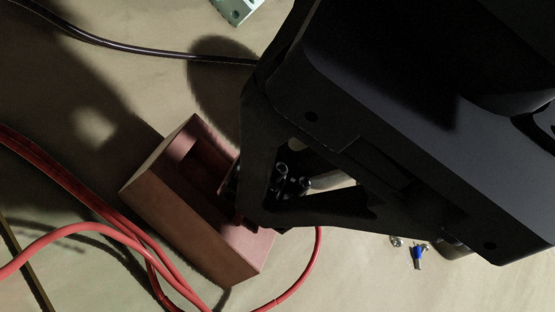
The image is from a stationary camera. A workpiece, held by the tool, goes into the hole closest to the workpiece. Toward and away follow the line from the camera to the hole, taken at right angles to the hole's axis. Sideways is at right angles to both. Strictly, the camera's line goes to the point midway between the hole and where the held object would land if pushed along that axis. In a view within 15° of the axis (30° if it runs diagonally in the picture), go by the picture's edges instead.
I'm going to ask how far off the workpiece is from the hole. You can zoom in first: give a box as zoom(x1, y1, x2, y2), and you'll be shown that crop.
zoom(110, 72, 350, 312)
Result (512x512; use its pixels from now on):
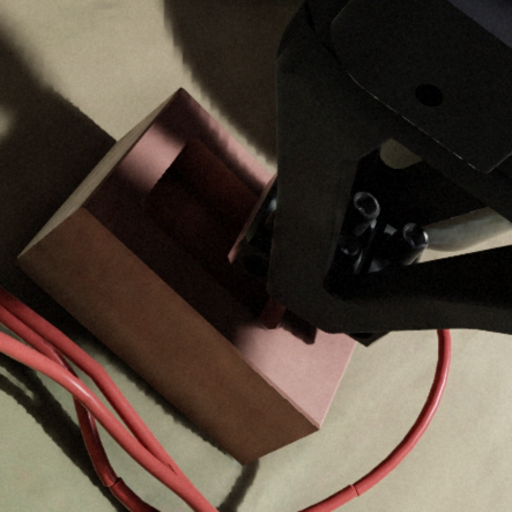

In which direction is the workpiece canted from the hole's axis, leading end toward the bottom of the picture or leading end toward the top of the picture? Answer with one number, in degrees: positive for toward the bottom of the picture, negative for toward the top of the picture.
9

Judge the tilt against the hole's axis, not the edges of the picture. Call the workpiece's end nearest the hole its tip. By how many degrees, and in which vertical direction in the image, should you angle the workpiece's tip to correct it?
9° up

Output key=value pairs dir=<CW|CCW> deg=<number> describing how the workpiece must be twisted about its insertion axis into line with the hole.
dir=CW deg=4

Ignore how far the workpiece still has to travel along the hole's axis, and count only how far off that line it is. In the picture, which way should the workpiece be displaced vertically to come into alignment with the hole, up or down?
Up

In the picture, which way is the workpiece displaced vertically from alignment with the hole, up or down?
Down

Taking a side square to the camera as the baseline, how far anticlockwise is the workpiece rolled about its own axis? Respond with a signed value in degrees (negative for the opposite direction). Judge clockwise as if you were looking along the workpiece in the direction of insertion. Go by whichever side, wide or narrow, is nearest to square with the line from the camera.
16

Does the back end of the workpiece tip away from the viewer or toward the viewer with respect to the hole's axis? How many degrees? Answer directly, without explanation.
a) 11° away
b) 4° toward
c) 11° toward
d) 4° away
c

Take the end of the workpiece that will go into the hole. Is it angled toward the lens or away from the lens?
Away from the lens

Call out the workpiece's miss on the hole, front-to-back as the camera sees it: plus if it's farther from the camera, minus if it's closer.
+8 mm

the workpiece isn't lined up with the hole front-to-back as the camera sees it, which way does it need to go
forward, toward the camera
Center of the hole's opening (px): (232, 231)
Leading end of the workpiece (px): (316, 266)
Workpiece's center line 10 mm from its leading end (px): (340, 241)
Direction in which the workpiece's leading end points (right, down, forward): [-0.47, 0.51, 0.72]
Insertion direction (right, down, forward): [-0.68, 0.44, 0.59]
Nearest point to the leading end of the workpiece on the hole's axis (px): (251, 218)
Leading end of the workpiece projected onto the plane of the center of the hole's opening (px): (296, 278)
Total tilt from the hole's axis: 15°
